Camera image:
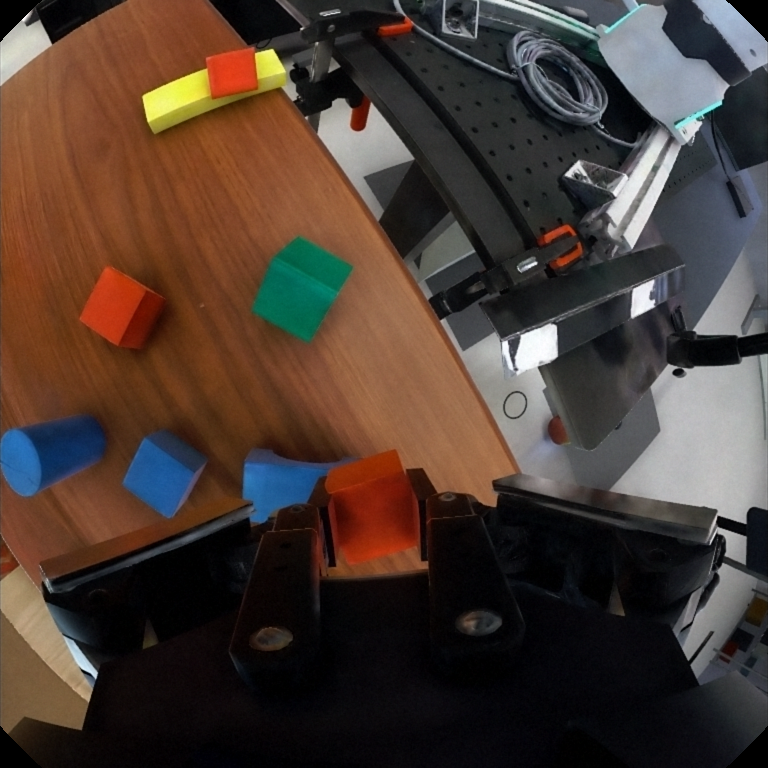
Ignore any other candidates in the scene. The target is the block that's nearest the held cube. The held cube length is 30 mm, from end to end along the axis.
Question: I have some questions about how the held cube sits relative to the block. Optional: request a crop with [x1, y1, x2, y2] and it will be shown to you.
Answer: [50, 190, 510, 650]
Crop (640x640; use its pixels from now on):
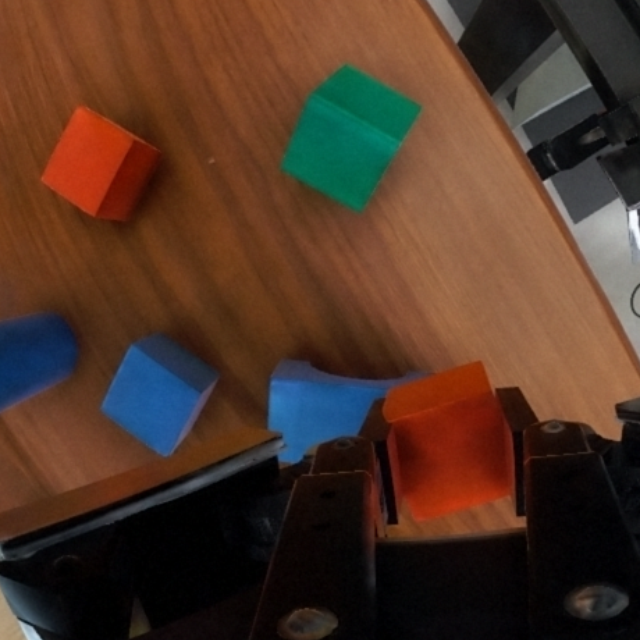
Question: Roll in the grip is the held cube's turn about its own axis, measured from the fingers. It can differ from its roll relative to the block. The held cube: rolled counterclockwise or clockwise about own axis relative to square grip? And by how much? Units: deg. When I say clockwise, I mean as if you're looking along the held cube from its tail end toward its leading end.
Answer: counterclockwise, 13 degrees
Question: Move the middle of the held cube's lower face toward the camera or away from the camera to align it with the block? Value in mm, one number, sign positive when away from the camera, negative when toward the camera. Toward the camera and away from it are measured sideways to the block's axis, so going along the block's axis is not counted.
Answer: 0
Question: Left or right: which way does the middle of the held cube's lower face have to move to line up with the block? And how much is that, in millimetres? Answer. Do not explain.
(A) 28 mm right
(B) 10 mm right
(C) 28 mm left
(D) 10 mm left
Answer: C
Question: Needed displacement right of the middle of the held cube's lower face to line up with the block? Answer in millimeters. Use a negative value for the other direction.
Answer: -28
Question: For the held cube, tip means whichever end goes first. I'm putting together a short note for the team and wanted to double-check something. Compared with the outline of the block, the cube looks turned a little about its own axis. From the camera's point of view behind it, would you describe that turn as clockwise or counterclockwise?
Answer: Counterclockwise
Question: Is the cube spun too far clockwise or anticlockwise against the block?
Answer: anticlockwise
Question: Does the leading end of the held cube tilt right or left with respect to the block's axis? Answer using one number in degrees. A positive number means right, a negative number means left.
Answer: 11
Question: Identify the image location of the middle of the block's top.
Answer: (359, 429)
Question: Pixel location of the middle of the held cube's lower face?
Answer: (449, 417)
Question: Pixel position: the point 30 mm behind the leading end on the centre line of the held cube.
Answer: (451, 459)
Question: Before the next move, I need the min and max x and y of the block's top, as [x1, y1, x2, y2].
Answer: [266, 376, 454, 473]
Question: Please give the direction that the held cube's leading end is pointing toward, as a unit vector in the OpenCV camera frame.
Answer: [-0.04, -0.05, 1.00]
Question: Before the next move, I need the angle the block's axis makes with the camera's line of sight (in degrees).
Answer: 20 degrees
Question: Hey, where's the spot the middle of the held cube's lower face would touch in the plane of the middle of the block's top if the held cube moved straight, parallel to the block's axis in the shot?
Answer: (439, 402)
